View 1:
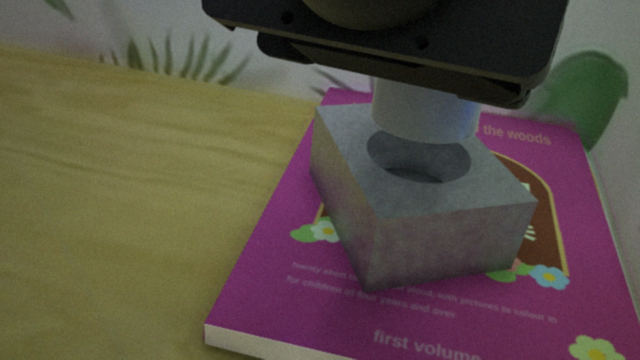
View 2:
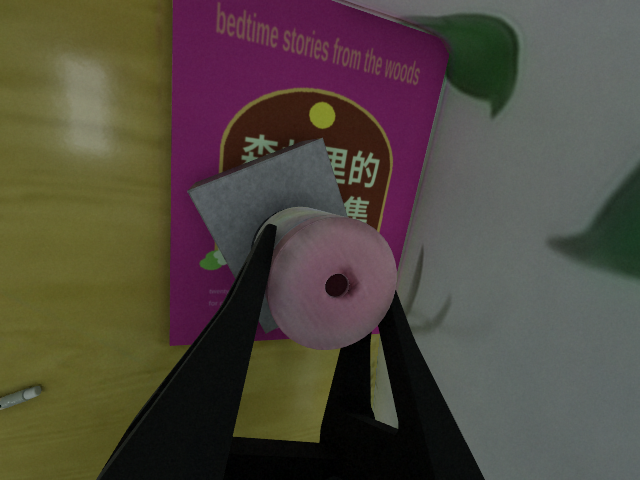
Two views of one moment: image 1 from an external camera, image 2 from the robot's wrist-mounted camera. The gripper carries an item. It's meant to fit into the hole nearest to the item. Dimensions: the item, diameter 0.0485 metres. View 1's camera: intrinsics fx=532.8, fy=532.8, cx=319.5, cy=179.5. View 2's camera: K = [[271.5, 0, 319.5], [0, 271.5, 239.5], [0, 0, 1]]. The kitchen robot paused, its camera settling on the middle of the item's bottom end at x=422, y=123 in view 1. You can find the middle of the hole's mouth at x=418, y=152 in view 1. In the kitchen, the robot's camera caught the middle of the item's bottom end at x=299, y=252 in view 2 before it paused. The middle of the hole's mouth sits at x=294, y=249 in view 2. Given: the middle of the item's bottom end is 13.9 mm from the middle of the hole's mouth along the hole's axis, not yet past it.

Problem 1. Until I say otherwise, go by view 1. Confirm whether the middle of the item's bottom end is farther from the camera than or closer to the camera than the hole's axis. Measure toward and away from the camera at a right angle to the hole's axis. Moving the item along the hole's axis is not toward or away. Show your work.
View 1: leading end at x=422, y=123, hole at x=418, y=152
View 2: leading end at x=299, y=252, hole at x=294, y=249
Let g be the gap along the axis, d the offset away from view 1's camera, and s the offset to the right in view 1
s ≈ -1.2 mm
In view 1 it looks 13.5 mm out along the axis: 0.86 g + 0.51 d = 13.5
In view 2 it looks 2.7 mm out along the axis: 0.4 g - 0.67 d + 0.63 s = 2.7
Solving: g = 13.9 mm, d = 3.1 mm
So: Farther
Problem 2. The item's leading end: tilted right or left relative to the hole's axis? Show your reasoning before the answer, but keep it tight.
Leading end at x=422, y=123
10 mm back along its center line: x=426, y=102
If it were straight, that would be at x=426, y=103
The difference has a component of 0.9 px left
At about 2.25 px/mm, that's 0.9 / 2.25 = 0.4 mm
Its back end leans asin(0.4 / 10) = 2° that way, so its leading end points right
So: Right
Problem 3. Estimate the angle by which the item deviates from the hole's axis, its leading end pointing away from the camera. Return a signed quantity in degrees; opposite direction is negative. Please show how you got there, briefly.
If it were straight, the item would be seen about 62° from end-on
It's seen about 70° from end-on
Its back end leans 70 - 62 = 8° farther from the camera, so its leading end points closer to the camera
So: -8
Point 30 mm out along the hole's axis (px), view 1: x=431, y=94
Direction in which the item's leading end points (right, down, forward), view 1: [-0.08, 0.88, 0.47]
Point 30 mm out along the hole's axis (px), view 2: x=309, y=269
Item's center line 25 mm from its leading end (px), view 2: x=312, y=264
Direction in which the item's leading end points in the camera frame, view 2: [-0.30, -0.16, 0.94]
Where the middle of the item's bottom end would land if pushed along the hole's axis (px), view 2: x=293, y=244
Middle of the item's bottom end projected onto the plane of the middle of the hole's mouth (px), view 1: x=416, y=148
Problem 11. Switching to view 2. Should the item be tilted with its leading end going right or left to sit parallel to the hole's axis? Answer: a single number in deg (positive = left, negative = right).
1
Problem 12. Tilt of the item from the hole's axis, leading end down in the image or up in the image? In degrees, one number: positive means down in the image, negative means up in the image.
7
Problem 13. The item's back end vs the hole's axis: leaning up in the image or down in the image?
Up
